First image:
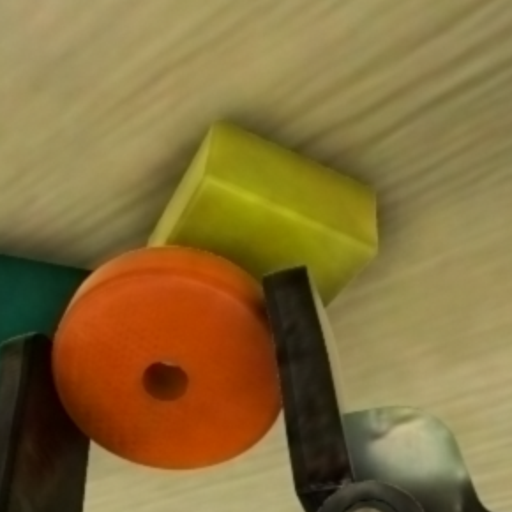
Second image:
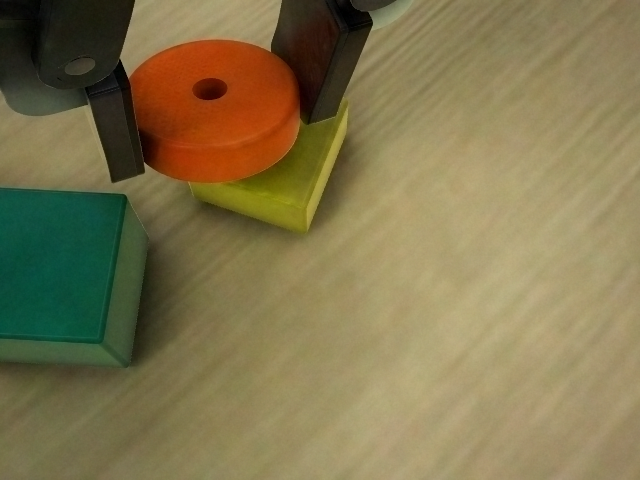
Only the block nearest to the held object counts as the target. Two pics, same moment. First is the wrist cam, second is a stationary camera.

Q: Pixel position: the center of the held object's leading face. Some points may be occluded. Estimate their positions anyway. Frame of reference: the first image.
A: (174, 346)
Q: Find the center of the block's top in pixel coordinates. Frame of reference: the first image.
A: (247, 278)
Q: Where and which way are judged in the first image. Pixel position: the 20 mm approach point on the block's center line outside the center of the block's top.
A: (237, 371)
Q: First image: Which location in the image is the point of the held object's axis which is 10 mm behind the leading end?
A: (166, 379)
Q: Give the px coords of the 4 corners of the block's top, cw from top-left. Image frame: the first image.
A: (204, 175), (382, 253), (281, 360), (131, 300)
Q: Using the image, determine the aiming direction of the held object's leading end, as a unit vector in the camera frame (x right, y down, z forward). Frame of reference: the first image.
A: [0.14, -0.50, 0.86]
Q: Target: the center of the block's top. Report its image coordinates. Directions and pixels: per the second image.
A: (267, 132)
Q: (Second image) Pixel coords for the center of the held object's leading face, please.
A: (215, 126)
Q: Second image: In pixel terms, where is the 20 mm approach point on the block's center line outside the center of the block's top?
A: (261, 84)
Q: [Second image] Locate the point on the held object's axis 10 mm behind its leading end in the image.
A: (210, 89)
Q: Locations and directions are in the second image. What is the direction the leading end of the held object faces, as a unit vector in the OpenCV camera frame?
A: [-0.01, 0.65, 0.76]
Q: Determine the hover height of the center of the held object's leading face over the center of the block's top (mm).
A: 12
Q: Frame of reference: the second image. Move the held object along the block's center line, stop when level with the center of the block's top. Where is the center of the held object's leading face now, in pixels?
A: (222, 153)
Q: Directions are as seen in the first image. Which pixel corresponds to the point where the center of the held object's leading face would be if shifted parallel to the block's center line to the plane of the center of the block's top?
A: (184, 292)
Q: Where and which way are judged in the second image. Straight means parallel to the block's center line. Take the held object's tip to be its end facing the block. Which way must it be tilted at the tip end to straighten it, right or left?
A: right
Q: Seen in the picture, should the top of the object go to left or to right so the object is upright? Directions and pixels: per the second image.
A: left
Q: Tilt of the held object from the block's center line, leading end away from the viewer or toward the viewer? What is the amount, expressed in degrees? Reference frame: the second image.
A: 19 degrees toward
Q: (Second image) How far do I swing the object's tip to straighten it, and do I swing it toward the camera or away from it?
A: 19°, away from the camera
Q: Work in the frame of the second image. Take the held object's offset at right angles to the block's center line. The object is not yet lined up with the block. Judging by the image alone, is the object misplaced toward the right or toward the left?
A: Toward the left
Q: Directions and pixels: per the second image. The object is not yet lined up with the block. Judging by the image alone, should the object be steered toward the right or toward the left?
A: Toward the right
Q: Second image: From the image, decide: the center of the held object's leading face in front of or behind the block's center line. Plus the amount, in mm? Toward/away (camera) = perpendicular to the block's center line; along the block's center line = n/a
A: 4 mm in front
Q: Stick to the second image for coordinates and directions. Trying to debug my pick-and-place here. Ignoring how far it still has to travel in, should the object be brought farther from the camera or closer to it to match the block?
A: Farther
